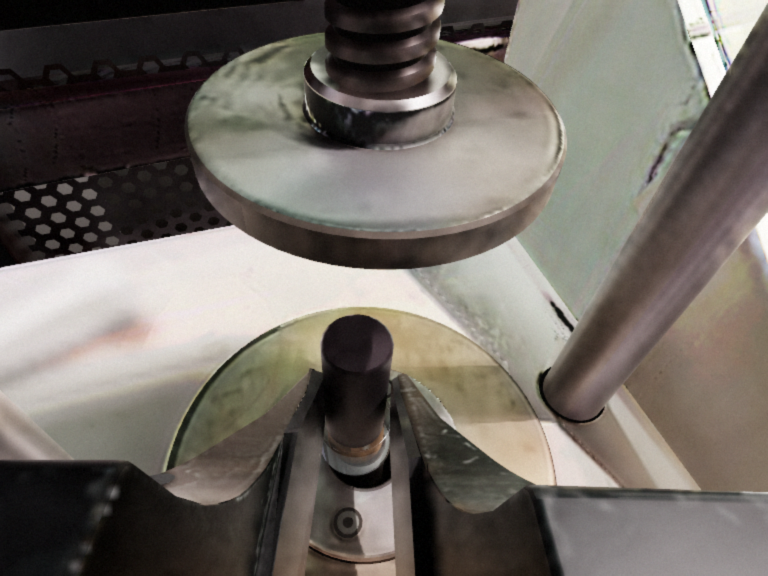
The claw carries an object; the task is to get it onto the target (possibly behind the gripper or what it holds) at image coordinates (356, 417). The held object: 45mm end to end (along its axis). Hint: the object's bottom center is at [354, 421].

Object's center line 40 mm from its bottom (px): [356, 352]
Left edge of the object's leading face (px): [326, 420]
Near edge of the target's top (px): [355, 455]
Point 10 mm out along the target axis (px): [356, 403]
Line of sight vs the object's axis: 24°
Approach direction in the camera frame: [-0.05, 0.65, 0.76]
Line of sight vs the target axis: 26°
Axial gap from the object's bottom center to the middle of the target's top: 2 mm
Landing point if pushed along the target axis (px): [354, 424]
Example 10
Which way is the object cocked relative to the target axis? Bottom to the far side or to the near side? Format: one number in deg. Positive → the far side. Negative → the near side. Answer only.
+1
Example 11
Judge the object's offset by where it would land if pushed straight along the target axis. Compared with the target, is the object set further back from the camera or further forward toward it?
Further forward
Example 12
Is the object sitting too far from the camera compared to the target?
No
